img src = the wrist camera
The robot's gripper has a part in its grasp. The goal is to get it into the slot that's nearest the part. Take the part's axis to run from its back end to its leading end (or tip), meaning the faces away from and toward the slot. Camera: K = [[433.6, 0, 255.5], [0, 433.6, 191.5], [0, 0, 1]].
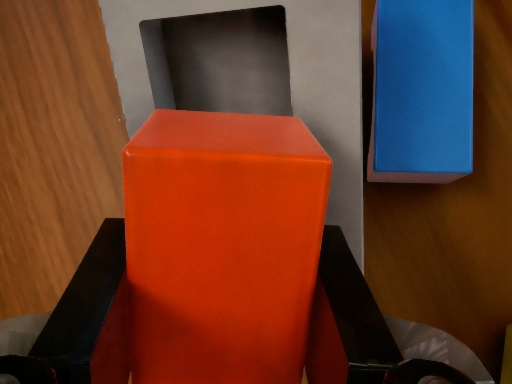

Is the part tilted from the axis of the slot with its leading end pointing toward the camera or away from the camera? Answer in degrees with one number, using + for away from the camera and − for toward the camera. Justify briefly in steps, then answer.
If it were straight, the part would be seen about 31° from end-on
It's seen about 28° from end-on
Its back end leans 31 - 28 = 3° toward the camera, so its leading end points away from the camera
Answer: 3
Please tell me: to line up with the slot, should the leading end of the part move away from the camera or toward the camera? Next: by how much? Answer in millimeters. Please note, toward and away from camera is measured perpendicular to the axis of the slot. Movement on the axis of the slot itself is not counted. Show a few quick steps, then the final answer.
Leading end at (222, 245), slot at (229, 155)
Gap along the axis ≈ 9.8 mm
Pushed straight in, it lands at (227, 225)
Its miss has a component of 67.7 px away from the camera
Scale that way ≈ 3.87 px/mm
Offset = 67.7 / 3.87 = 17.5 mm
Answer: Toward, 17.5 mm
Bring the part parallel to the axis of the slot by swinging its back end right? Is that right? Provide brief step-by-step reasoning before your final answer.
Leading end at (222, 245)
20 mm back along its center line: (220, 298)
If it were straight, that would be at (208, 301)
The difference has a component of 10.4 px right
At about 5.53 px/mm, that's 10.4 / 5.53 = 1.9 mm
Its back end leans asin(1.9 / 20) = 5° that way, so its leading end points left
Answer: No
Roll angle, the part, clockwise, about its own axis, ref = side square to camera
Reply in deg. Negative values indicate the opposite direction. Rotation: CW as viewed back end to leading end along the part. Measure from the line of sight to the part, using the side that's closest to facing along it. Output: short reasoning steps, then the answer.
Across its leading end, its midline runs from (155, 243) to (287, 247)
Square to the camera, that would run from (155, 244) to (287, 247)
So it's rolled about 1° clockwise
Answer: 1
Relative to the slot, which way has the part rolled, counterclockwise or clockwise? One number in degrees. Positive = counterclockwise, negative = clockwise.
-10
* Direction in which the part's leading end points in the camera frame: [-0.06, -0.36, 0.93]
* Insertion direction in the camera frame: [0.05, -0.39, 0.92]
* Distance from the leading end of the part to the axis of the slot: 17.9 mm
